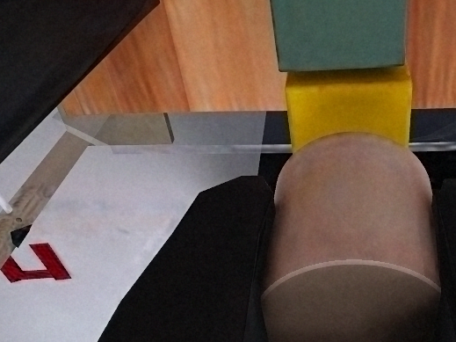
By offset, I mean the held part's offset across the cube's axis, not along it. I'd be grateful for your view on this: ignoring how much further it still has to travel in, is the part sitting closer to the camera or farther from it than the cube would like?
closer
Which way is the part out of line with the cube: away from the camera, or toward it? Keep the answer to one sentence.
It is out of line toward the camera.
